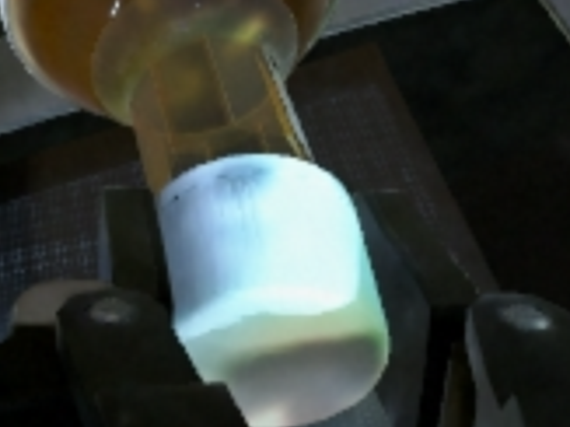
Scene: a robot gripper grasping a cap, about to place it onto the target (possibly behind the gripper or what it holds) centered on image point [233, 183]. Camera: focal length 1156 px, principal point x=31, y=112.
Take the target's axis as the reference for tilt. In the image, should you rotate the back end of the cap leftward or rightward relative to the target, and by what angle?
Rightward, 6°
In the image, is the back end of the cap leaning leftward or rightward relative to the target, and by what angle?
Leftward, 6°
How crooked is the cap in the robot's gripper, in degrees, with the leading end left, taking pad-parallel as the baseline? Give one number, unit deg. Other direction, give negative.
0
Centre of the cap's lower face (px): x=248, y=230
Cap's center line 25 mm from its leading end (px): x=270, y=374
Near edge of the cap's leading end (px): x=226, y=156
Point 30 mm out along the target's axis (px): x=283, y=343
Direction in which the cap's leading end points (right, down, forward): [0.03, -0.66, 0.75]
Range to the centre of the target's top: 17.6 cm
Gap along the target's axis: 9.6 mm
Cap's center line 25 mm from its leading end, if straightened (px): x=293, y=372
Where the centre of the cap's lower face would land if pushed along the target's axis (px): x=234, y=183
